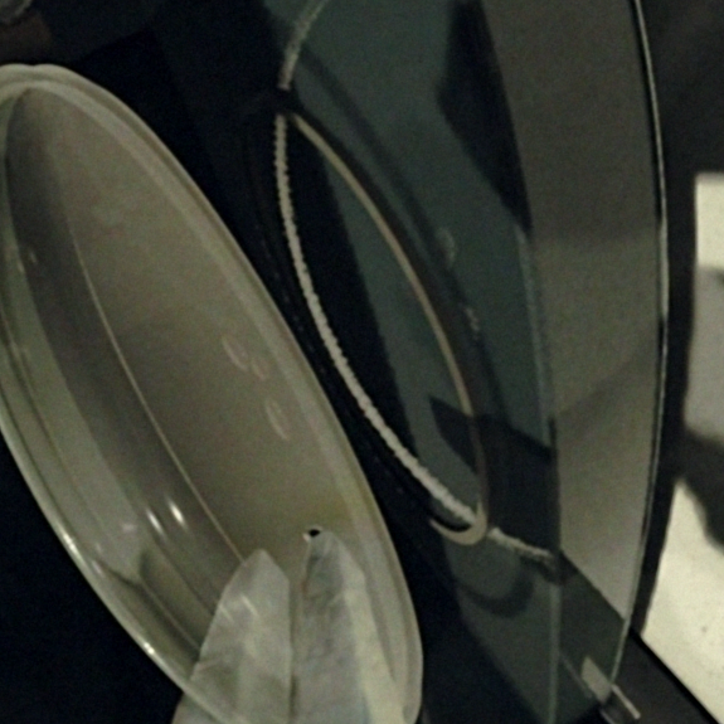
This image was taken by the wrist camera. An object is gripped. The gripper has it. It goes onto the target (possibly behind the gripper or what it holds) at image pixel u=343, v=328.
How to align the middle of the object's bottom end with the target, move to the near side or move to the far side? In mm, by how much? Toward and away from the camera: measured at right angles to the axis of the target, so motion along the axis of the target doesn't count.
Can't tell exactly from this view: somewhere between 6.0 mm to the near side and 4.0 mm to the far side. A closer look or another angle would help.
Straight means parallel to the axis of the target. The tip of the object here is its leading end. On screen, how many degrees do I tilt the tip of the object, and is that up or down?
2°, down
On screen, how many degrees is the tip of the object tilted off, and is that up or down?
2°, up
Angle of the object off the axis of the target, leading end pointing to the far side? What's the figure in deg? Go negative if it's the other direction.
-14
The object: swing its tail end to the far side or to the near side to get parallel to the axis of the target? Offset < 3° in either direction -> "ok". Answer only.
Near side
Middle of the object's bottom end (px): x=271, y=371
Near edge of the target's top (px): x=421, y=287
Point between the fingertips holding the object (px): x=310, y=550
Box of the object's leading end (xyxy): [44, 74, 424, 708]
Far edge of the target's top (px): x=310, y=346
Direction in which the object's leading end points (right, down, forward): [0.87, -0.47, -0.14]
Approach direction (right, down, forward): [0.88, -0.46, 0.10]
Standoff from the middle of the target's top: 31.7 mm
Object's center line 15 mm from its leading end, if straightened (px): x=236, y=390
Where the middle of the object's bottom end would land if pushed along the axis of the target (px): x=345, y=333
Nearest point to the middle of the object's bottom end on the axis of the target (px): x=269, y=366
